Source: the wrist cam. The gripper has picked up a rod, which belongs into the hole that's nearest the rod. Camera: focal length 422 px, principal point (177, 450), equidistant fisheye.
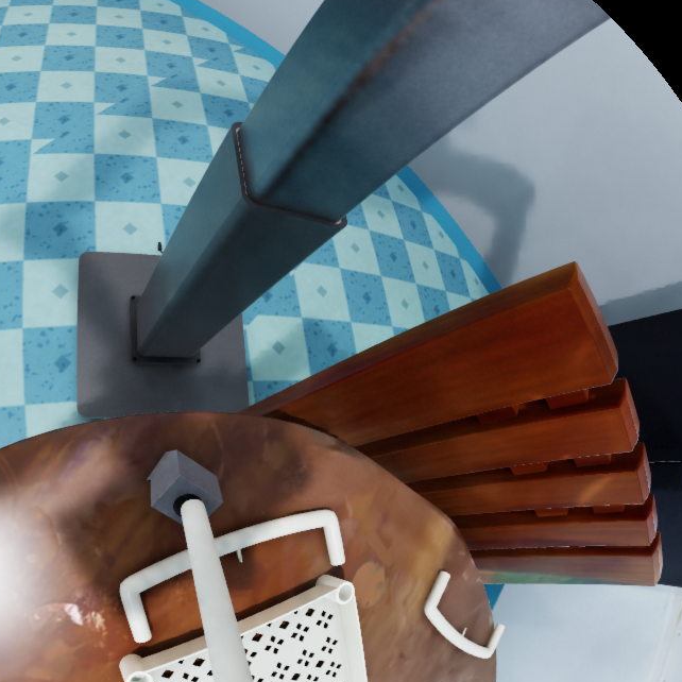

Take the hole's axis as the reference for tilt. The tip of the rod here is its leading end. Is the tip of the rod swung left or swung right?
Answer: It's swung left.

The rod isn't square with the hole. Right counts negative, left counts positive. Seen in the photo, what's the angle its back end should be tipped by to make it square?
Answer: 3°

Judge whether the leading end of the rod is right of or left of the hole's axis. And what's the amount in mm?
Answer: right, 2.7 mm

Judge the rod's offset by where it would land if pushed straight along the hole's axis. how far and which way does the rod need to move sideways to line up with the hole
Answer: 2.7 mm left

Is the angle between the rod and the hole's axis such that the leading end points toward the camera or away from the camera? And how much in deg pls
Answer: away, 1°

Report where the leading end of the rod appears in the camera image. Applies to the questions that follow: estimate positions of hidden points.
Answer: (192, 509)

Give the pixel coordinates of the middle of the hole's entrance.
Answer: (188, 506)

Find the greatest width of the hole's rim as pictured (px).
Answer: 30 px

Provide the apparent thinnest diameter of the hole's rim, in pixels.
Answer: 24 px

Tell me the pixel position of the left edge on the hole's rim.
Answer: (173, 508)

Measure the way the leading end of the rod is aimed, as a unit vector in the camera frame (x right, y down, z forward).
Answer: [-0.10, -0.46, 0.88]

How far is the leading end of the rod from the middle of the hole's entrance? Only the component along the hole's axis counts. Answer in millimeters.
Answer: 4.4 mm

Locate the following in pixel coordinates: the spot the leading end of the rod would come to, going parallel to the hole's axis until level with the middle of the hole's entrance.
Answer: (192, 505)
